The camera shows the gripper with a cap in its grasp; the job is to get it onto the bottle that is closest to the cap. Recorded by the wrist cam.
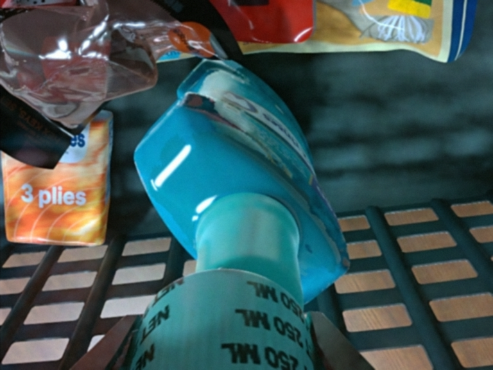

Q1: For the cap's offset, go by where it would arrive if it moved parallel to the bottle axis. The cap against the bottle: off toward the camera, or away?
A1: away
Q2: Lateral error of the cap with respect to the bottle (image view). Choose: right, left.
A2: Left
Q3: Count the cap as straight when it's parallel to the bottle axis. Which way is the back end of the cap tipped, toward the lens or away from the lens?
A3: Away from the lens
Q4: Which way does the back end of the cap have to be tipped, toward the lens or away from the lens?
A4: Toward the lens
